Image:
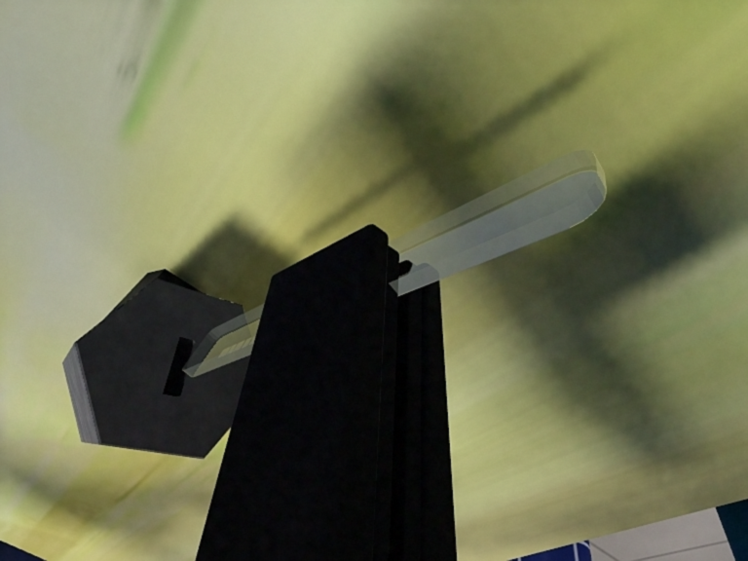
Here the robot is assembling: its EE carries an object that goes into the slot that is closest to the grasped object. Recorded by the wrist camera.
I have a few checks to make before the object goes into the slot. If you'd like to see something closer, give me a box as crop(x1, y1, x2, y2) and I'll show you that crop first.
crop(150, 290, 280, 420)
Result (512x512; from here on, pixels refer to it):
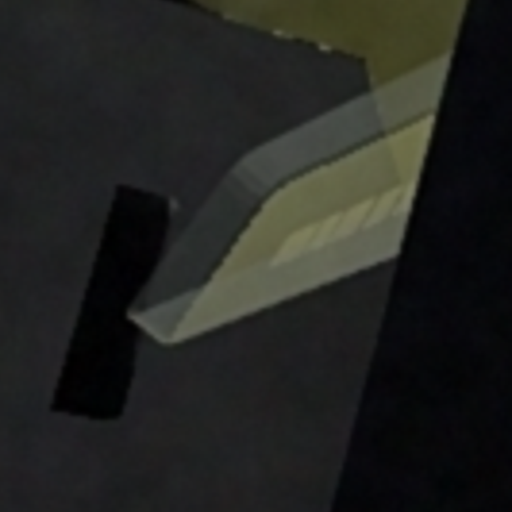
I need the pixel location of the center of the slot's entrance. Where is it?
(118, 301)
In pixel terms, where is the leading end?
(198, 251)
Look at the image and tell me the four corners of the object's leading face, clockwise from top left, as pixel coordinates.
(238, 158), (272, 188), (156, 352), (117, 321)
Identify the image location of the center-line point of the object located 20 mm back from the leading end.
(400, 161)
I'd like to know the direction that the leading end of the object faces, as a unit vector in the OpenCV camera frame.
[-0.73, 0.32, 0.60]
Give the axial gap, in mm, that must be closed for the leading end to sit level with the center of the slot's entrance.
8 mm
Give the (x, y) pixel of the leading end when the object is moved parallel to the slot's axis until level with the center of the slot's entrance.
(157, 270)
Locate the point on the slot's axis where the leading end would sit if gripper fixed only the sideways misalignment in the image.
(158, 285)
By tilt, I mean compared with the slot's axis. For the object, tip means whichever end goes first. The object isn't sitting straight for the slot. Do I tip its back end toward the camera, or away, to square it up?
Toward
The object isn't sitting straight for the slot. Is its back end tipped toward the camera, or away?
Away
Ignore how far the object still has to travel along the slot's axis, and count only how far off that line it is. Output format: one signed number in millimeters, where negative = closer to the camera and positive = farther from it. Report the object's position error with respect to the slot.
3
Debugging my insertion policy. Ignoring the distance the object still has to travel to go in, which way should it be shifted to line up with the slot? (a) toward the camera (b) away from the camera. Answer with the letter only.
a
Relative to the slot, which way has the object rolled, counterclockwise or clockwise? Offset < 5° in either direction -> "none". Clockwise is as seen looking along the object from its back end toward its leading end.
clockwise
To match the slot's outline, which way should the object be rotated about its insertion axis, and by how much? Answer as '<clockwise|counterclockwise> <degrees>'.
counterclockwise 23
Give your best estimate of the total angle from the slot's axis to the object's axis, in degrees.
14°
